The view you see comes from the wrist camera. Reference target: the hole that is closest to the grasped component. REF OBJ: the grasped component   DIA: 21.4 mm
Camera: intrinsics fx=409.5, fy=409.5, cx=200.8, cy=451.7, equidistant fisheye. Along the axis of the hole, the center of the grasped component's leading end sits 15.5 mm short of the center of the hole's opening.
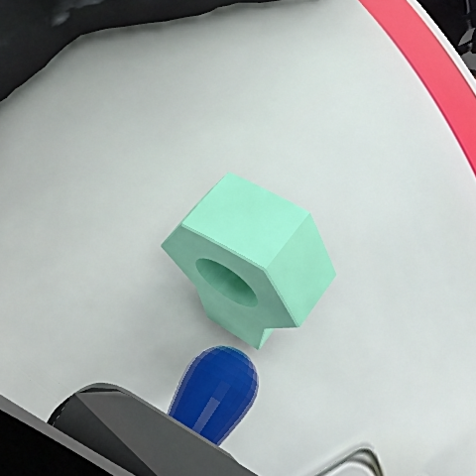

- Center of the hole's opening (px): [226, 283]
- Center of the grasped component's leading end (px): [240, 351]
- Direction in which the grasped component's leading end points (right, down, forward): [0.51, -0.86, -0.03]
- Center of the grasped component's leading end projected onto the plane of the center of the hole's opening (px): [270, 310]
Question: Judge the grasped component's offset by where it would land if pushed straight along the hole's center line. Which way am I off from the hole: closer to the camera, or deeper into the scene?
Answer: Closer to the camera.
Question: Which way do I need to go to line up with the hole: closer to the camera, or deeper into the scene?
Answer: Deeper into the scene.
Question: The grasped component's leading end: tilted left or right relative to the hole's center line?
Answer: Left
